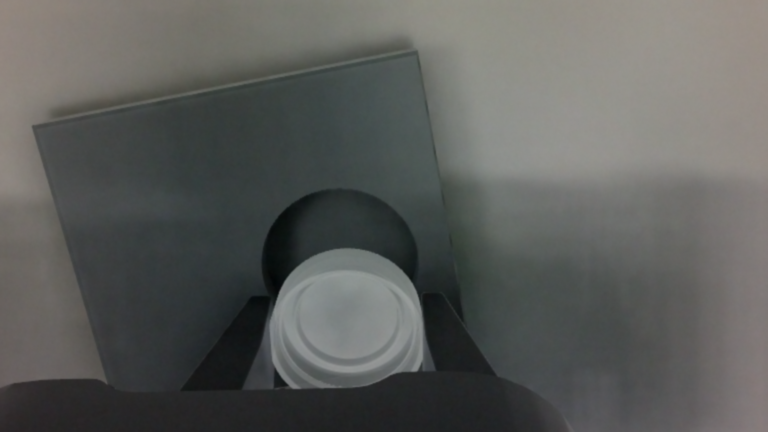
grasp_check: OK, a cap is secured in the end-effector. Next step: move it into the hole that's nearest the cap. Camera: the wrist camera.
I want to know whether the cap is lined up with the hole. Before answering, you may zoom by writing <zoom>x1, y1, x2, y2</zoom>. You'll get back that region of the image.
<zoom>190, 52, 570, 432</zoom>
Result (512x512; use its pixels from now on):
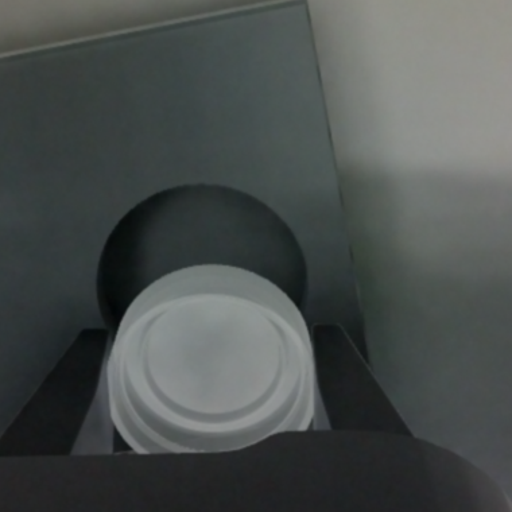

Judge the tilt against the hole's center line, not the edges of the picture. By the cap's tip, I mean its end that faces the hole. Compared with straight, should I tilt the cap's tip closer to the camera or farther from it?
Farther from the camera.

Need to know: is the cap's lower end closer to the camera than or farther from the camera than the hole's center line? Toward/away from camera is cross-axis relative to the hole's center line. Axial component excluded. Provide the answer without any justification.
farther

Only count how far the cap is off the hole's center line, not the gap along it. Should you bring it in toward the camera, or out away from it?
In toward the camera
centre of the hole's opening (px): (202, 287)
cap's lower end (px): (213, 351)
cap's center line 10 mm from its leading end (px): (211, 384)
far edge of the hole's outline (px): (193, 386)
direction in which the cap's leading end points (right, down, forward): [-0.01, -0.37, 0.93]
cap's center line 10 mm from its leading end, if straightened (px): (212, 376)
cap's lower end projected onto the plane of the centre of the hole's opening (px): (214, 342)
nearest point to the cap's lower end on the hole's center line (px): (201, 294)
